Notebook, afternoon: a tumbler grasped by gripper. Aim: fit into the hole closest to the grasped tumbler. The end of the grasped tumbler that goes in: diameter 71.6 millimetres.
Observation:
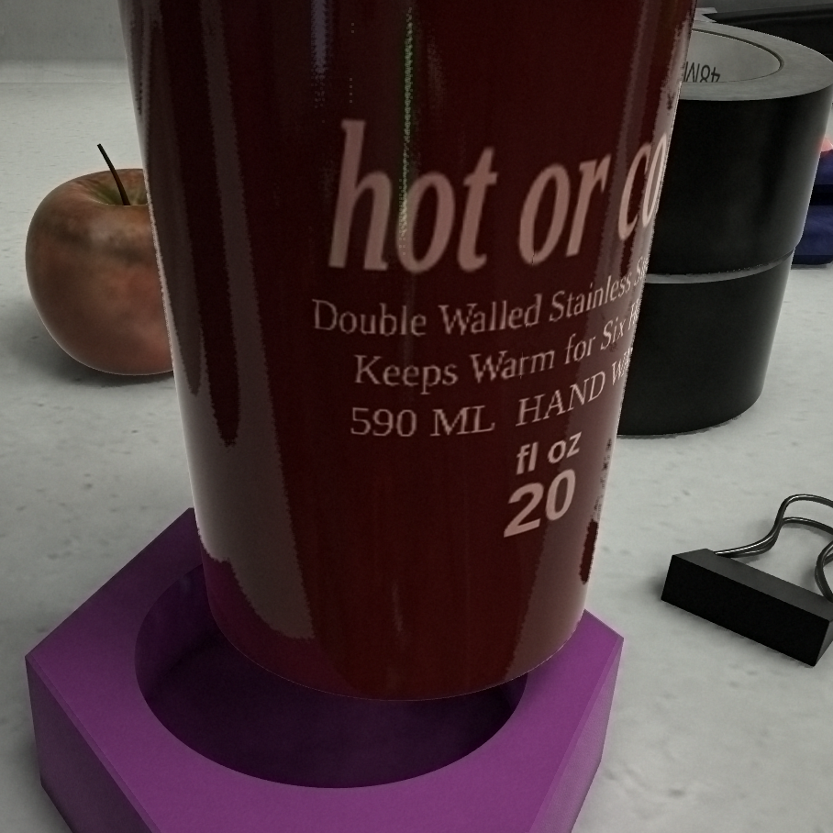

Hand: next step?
Swing the tumbler's back end 2.3° to the right and 2.7° nearer to the camera, pivoting on its leading end. Move the tumbler 11 mm to the left and 1 mm nearer to the camera. Then slide it straight in.
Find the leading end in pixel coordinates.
(396, 585)
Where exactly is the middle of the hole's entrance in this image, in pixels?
(333, 644)
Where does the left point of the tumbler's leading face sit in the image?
(209, 582)
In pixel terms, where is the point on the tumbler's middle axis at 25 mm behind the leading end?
(398, 465)
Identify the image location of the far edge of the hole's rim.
(342, 534)
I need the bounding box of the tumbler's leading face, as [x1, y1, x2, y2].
[207, 493, 585, 704]
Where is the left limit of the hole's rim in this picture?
(137, 634)
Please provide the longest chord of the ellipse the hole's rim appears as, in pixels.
394 px
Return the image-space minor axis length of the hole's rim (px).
252 px
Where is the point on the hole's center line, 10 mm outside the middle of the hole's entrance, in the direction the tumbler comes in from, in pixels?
(334, 602)
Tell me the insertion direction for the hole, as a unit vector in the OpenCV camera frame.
[-0.05, 0.86, 0.51]
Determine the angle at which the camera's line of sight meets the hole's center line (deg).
50.8°
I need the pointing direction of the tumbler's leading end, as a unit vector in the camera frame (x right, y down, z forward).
[-0.01, 0.88, 0.47]
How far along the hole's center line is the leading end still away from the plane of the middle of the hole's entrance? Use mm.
14 mm
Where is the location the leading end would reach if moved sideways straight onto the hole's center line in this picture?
(335, 586)
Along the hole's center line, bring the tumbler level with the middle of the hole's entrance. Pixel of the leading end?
(392, 642)
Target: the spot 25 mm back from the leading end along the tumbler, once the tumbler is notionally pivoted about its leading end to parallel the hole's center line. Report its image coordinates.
(404, 469)
